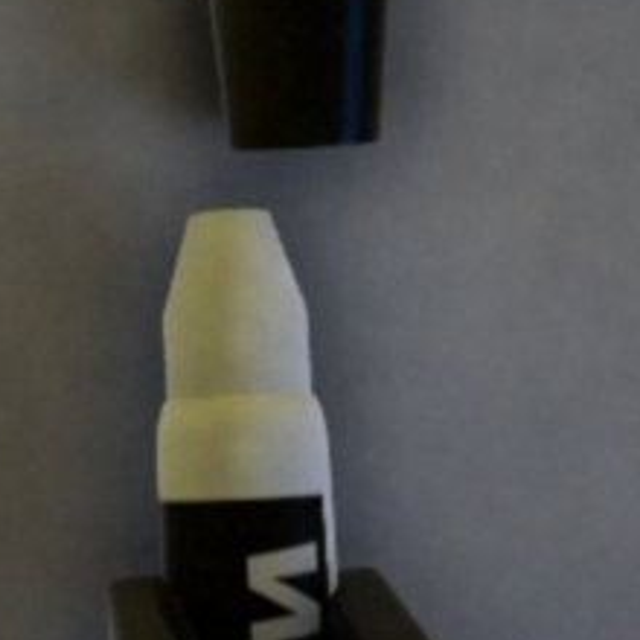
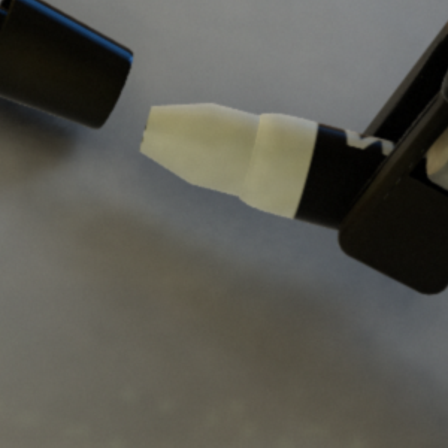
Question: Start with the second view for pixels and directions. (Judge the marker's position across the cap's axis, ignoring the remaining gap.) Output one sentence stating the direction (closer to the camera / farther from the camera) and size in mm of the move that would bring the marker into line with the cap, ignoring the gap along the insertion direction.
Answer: Move it 7.2 mm farther from the camera.
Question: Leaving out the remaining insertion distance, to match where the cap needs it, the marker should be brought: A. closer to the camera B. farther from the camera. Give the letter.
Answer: B
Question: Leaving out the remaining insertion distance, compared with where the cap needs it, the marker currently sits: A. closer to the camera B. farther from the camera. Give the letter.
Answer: A
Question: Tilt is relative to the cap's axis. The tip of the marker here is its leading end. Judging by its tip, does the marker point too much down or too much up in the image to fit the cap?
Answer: down
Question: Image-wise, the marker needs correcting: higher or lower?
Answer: Higher
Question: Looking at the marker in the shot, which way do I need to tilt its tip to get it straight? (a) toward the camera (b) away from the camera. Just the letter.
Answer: a
